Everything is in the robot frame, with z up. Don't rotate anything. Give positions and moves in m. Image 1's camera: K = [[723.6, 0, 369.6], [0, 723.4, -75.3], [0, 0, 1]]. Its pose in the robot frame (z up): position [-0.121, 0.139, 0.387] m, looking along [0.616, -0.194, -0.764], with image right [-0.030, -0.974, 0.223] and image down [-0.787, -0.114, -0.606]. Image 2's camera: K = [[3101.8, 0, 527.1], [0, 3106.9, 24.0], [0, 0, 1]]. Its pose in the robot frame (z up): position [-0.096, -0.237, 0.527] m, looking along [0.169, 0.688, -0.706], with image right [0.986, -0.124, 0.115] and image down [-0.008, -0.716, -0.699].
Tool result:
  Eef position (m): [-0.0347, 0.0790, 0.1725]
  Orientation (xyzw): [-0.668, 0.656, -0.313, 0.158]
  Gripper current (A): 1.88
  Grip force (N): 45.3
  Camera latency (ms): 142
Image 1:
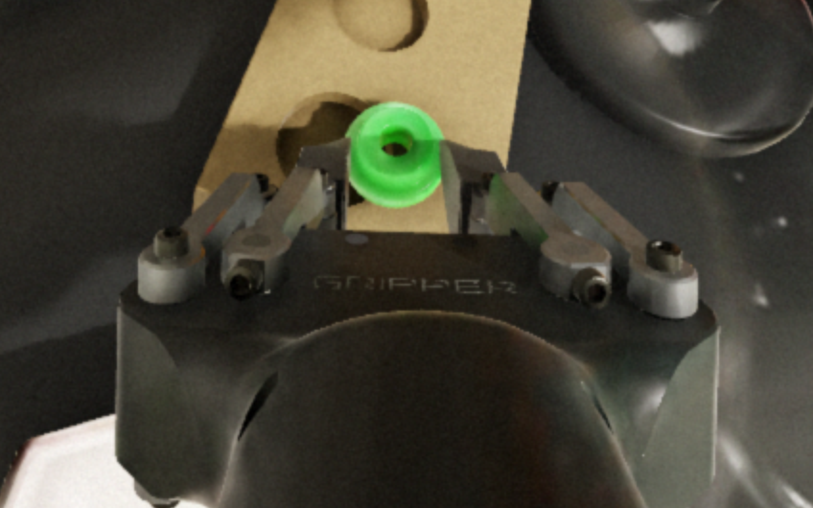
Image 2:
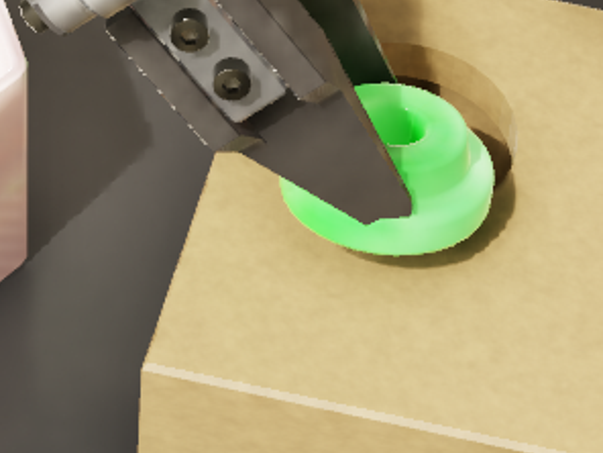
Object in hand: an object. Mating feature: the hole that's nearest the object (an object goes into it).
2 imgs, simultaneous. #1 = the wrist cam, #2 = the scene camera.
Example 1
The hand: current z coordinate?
0.1725 m

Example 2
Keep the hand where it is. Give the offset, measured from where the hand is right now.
[0.0000, 0.0000, 0.0000]
